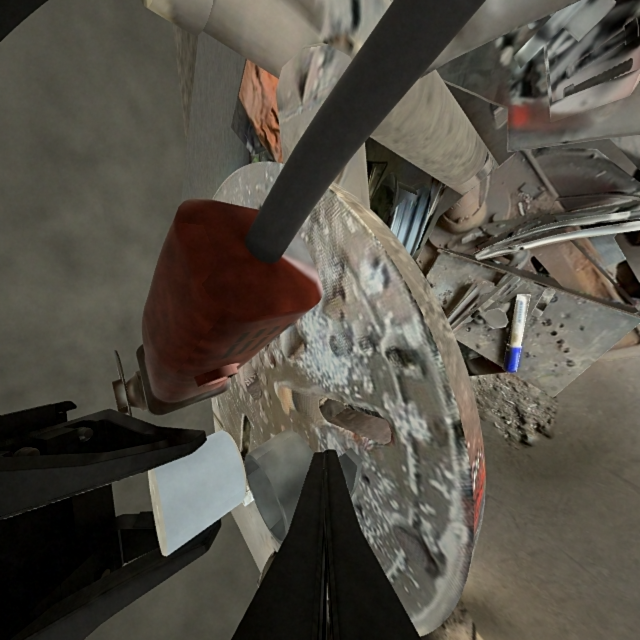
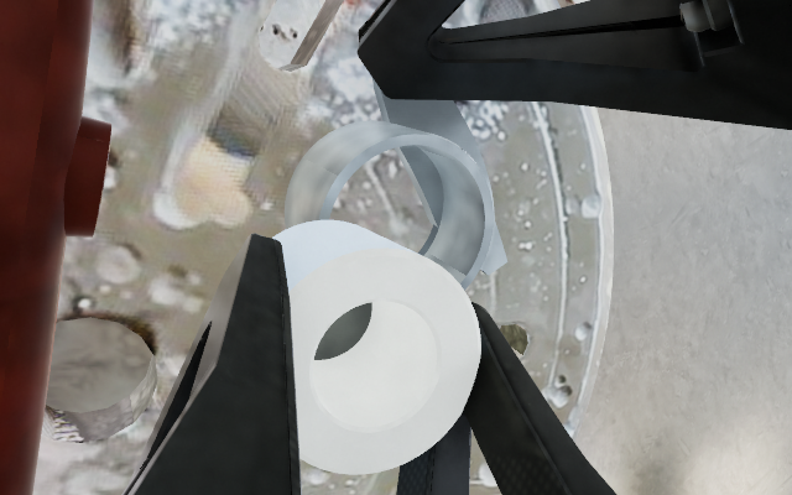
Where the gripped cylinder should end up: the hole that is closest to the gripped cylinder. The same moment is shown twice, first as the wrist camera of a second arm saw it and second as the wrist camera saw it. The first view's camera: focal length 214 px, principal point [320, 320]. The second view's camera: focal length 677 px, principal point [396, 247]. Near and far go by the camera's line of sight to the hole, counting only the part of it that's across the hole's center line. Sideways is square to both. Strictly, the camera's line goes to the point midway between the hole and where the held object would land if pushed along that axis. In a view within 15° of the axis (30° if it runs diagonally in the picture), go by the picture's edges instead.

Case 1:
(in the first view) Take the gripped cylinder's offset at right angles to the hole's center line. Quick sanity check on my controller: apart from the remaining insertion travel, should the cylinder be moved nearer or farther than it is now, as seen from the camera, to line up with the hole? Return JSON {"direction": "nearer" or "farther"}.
{"direction": "nearer"}

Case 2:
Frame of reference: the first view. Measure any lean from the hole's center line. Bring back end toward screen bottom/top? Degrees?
Toward screen bottom, 3°

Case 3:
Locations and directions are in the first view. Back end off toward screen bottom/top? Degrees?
Toward screen top, 3°

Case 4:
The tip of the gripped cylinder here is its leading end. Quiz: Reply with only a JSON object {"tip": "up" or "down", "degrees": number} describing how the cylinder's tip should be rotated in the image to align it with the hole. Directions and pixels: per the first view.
{"tip": "up", "degrees": 3}

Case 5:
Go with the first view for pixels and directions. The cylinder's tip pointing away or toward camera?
away

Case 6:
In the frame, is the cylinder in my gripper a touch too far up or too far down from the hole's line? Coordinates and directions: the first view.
up
